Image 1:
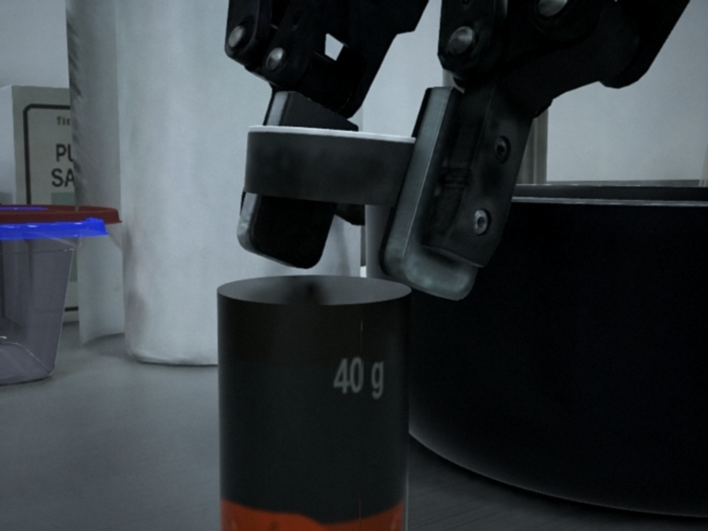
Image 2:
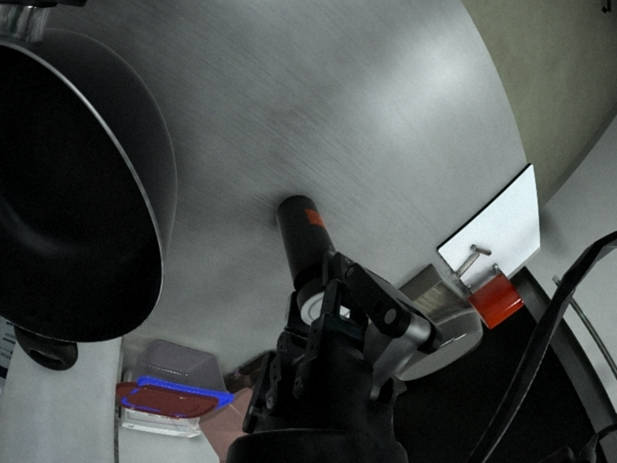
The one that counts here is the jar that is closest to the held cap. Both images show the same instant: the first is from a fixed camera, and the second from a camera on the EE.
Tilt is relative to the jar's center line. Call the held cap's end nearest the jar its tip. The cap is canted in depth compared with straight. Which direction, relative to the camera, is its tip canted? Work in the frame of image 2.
Away from the camera
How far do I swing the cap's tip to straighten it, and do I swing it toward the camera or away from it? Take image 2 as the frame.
4°, toward the camera
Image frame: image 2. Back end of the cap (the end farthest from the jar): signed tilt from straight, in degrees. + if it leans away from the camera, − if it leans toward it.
-4°
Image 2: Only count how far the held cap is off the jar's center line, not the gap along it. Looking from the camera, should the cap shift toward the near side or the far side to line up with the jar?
Far side
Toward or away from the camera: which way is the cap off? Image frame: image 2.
Toward the camera
